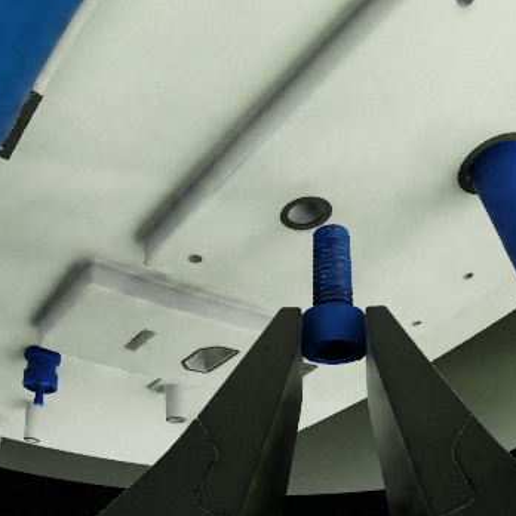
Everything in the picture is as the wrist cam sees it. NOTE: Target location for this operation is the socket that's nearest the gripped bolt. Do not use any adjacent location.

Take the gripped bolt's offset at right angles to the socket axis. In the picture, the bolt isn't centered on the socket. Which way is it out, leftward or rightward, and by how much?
Rightward, 4.5 mm
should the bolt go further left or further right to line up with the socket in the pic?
further left
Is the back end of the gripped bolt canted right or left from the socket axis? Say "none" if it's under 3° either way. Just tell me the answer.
Left
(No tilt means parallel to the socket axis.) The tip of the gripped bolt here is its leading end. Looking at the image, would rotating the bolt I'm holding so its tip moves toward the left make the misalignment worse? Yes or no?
No
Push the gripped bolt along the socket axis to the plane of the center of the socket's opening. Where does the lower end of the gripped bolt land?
(321, 197)
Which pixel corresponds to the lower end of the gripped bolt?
(331, 235)
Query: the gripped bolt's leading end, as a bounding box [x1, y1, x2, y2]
[313, 224, 349, 245]
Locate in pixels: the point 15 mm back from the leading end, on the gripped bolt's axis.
(332, 294)
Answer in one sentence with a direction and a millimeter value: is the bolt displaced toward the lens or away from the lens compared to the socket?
It is displaced 4.9 mm toward the lens.
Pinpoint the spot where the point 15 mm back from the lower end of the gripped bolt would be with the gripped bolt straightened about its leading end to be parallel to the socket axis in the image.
(346, 292)
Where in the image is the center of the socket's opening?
(306, 214)
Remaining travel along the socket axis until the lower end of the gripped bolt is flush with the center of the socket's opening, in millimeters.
11.3 mm
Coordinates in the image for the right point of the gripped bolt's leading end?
(349, 233)
